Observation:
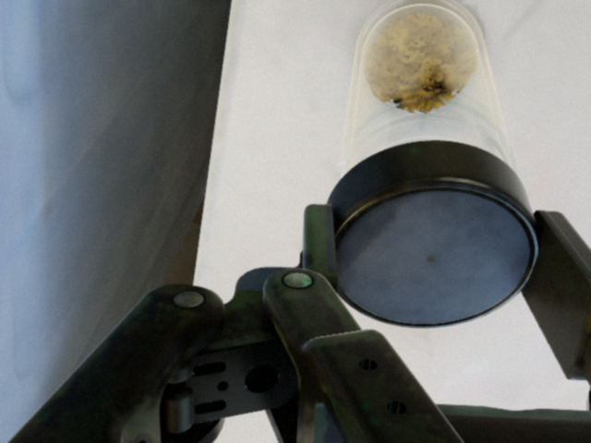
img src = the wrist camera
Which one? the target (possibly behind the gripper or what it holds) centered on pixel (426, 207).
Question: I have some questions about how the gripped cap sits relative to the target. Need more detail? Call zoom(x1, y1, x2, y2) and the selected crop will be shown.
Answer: zoom(240, 70, 540, 370)
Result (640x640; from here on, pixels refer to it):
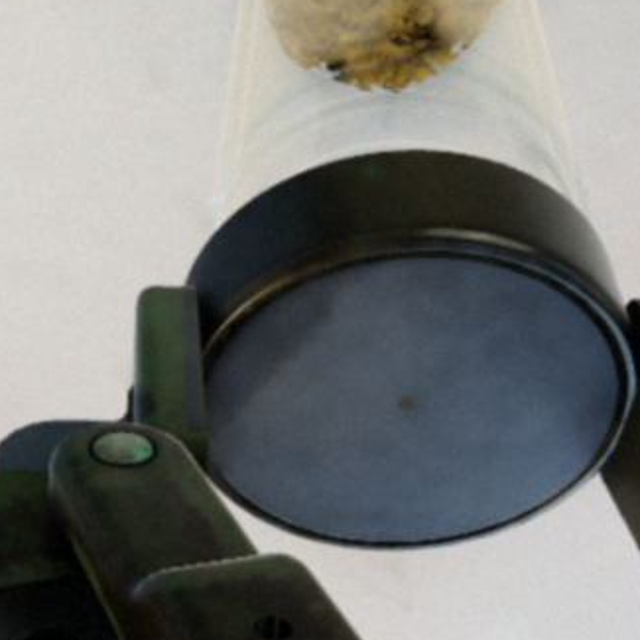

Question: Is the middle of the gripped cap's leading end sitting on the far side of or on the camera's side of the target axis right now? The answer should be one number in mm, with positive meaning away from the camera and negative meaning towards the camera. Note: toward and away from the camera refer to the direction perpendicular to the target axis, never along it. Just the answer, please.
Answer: 0

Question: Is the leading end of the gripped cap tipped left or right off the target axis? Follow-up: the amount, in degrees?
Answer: left, 5°

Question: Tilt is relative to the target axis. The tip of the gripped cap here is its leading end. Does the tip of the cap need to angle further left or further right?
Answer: Further right

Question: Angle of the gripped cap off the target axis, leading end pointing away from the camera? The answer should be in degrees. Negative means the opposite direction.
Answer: -8

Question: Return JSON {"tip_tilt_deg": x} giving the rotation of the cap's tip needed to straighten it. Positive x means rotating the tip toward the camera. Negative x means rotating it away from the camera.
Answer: {"tip_tilt_deg": -8}
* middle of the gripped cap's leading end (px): (393, 322)
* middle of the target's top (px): (397, 293)
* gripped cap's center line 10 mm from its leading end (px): (402, 383)
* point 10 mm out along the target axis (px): (398, 341)
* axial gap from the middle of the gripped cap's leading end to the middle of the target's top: 6 mm
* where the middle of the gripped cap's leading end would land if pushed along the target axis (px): (392, 294)
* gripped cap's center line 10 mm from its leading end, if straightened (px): (394, 373)
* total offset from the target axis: 1 mm
